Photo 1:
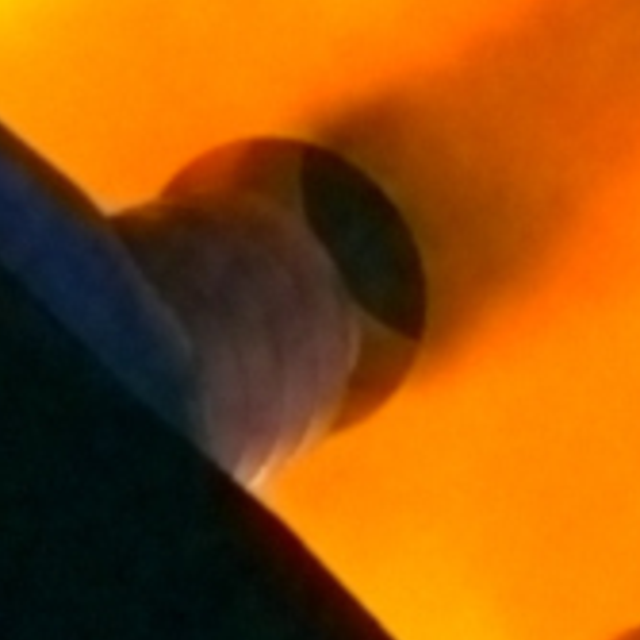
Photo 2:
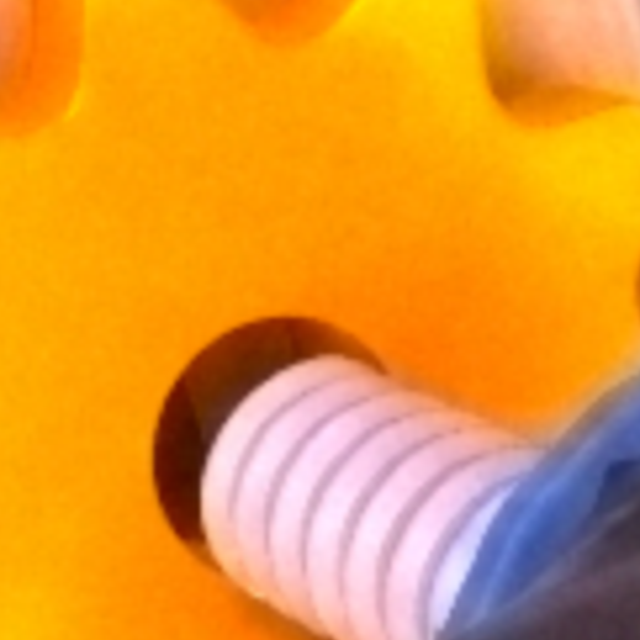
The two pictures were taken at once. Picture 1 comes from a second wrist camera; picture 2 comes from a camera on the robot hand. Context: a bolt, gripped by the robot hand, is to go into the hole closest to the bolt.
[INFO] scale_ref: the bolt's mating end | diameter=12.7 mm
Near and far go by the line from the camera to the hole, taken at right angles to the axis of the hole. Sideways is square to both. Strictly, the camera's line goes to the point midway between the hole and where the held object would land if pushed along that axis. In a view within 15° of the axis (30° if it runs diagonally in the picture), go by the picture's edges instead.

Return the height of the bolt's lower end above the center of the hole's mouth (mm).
4 mm
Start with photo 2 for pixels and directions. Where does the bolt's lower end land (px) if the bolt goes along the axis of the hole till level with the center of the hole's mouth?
(277, 447)
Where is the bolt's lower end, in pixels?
(302, 461)
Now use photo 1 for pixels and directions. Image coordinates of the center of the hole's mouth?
(277, 287)
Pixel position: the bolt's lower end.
(243, 308)
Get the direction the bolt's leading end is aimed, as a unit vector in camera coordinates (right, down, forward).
[0.54, -0.09, 0.84]
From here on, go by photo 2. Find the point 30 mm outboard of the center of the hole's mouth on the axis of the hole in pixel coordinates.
(523, 584)
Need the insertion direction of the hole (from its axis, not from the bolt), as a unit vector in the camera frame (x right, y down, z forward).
[-0.38, -0.07, 0.92]
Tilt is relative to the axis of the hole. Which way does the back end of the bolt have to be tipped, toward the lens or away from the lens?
Toward the lens
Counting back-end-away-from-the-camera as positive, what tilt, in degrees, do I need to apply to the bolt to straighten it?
-5 degrees
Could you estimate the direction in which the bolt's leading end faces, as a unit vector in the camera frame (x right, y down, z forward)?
[-0.44, -0.10, 0.89]
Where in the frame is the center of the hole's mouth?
(281, 449)
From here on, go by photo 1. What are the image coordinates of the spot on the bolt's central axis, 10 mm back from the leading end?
(157, 344)
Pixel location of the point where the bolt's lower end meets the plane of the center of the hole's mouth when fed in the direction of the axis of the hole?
(274, 292)
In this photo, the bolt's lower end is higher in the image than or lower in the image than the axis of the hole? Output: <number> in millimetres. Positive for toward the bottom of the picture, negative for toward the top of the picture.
0
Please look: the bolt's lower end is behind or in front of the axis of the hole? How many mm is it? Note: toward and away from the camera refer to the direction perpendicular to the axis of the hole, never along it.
0 mm
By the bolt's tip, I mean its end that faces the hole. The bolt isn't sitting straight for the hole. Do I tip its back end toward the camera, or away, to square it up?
Away
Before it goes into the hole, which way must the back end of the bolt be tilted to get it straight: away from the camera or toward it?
The back end must be tilted 4° away from the camera.
